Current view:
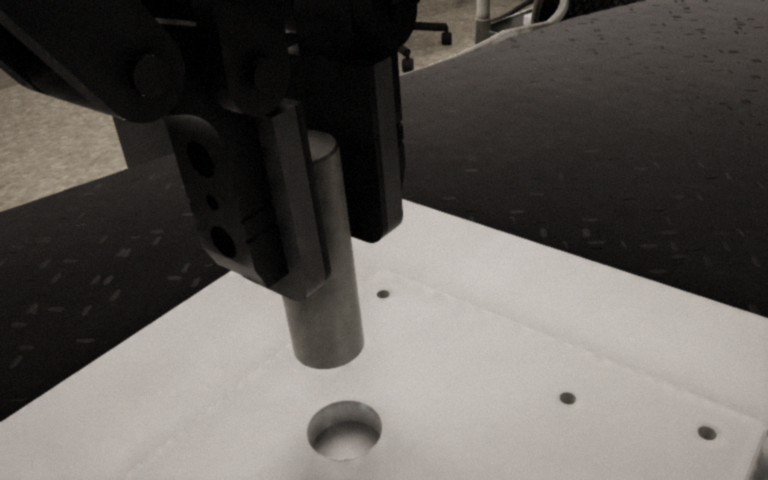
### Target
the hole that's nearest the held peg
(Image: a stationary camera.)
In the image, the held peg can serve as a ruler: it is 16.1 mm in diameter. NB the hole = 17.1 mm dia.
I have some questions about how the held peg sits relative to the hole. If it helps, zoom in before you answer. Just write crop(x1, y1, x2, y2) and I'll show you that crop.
crop(220, 200, 500, 480)
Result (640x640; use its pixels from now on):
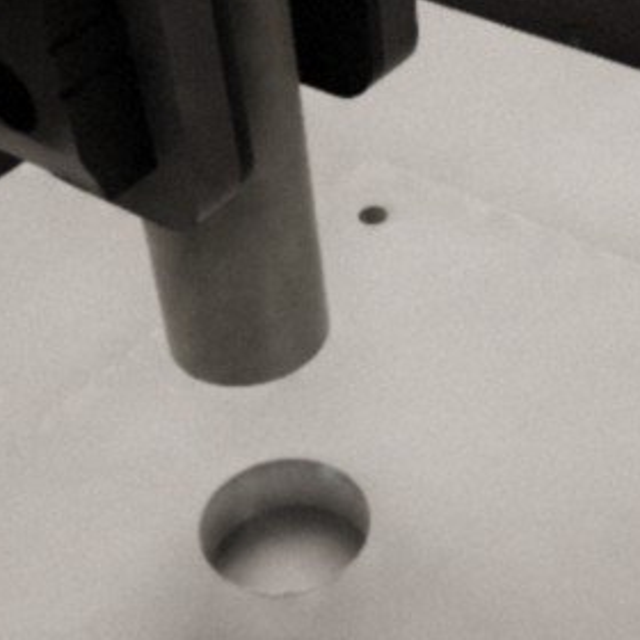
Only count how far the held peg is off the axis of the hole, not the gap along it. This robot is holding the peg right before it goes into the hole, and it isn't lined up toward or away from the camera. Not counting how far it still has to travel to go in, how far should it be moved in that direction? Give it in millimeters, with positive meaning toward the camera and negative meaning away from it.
+8.2 mm
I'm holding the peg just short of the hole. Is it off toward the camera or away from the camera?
It's off away from the camera.
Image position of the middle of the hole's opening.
(284, 522)
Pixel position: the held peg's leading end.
(249, 332)
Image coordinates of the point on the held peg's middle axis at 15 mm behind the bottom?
(229, 212)
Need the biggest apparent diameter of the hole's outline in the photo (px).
171 px
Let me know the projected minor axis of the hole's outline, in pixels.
131 px
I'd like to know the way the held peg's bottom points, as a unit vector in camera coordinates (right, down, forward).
[0.08, 0.83, 0.55]
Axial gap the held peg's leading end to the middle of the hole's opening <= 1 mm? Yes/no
no
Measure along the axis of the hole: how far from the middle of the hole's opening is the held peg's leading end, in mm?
18.4 mm
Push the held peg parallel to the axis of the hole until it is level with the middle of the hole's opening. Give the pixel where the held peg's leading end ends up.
(268, 464)
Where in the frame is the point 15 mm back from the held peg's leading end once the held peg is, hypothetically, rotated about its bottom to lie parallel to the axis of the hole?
(232, 212)
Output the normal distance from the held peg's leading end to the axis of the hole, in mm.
8.2 mm
